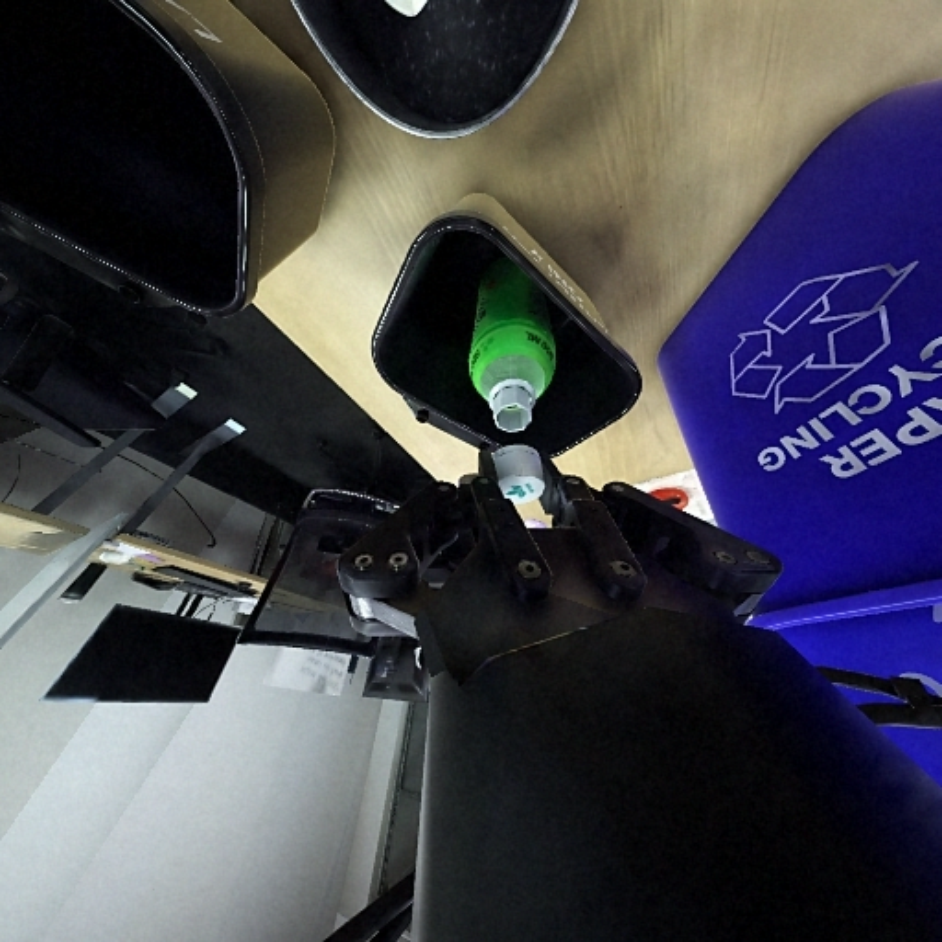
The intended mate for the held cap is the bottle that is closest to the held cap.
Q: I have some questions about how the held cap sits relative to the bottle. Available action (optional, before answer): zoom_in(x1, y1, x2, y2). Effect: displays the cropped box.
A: zoom_in(400, 330, 590, 520)
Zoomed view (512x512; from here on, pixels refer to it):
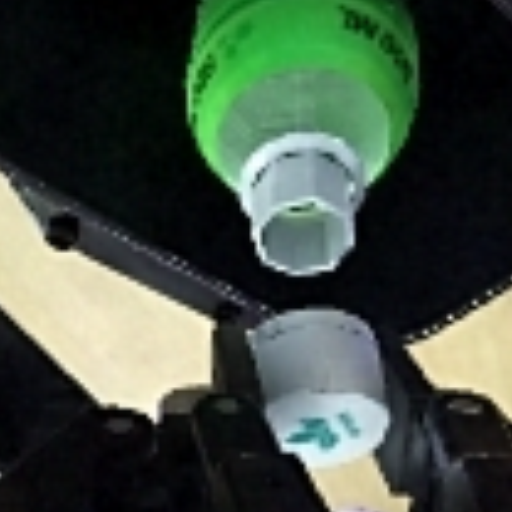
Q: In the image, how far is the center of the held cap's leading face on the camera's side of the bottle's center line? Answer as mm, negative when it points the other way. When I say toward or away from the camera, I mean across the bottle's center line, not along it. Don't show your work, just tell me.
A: -5.3
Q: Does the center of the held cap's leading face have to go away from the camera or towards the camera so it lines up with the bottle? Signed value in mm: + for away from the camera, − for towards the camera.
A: -5.3
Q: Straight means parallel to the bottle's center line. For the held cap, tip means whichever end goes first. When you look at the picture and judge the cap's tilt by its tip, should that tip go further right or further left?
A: The tip should go further right.
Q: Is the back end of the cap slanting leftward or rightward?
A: It slants rightward.
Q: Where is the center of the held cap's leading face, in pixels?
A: (306, 352)
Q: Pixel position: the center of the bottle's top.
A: (303, 238)
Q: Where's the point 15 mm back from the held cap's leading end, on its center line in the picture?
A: (314, 409)
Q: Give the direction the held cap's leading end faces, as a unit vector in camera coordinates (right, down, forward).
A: [-0.02, -0.80, 0.60]
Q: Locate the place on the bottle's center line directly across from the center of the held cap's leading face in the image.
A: (305, 337)
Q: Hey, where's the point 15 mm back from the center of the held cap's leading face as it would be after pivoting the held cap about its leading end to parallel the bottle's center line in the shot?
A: (307, 408)
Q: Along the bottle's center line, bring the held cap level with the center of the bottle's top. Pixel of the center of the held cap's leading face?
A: (304, 255)
